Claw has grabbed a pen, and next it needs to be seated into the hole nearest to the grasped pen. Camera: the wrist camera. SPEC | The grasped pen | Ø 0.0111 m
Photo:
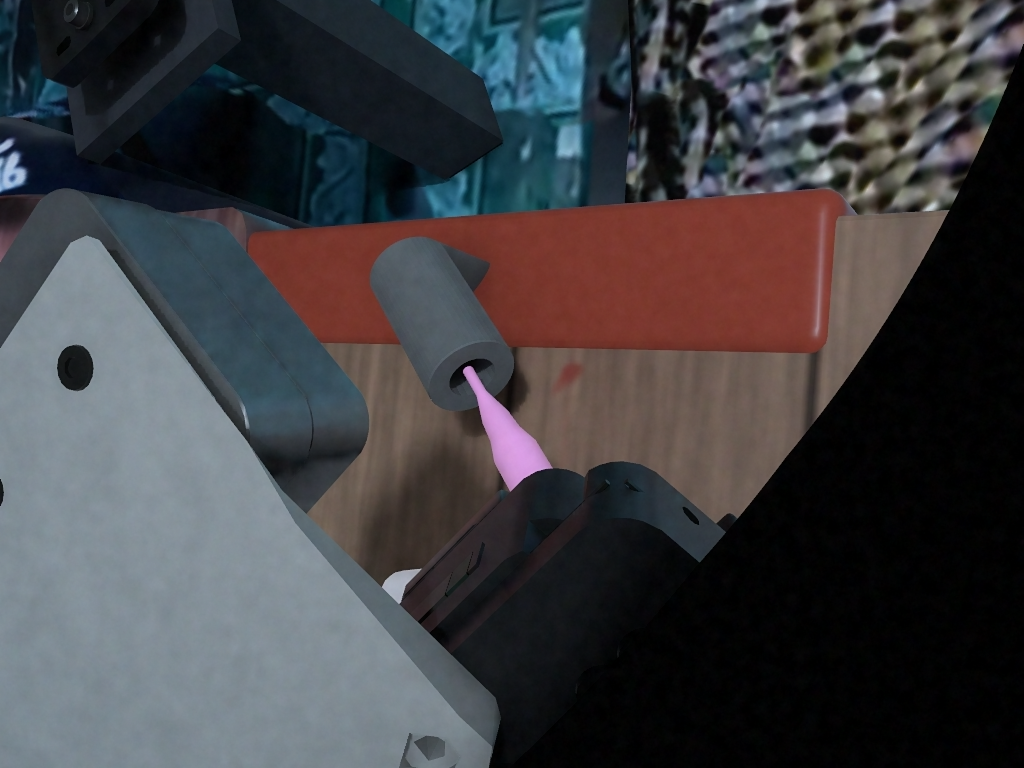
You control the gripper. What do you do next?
Shift the pen 6 mm away from the camera. Then guide it straight in.
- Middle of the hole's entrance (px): [472, 377]
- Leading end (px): [468, 370]
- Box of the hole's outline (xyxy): [449, 358, 494, 395]
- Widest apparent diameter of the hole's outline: 50 px
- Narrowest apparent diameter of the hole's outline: 32 px
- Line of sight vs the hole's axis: 50°
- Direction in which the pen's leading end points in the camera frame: [-0.41, -0.66, 0.63]
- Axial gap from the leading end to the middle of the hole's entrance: 2 mm
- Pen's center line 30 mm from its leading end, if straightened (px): [516, 453]
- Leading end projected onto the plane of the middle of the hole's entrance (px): [464, 364]
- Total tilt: 1°
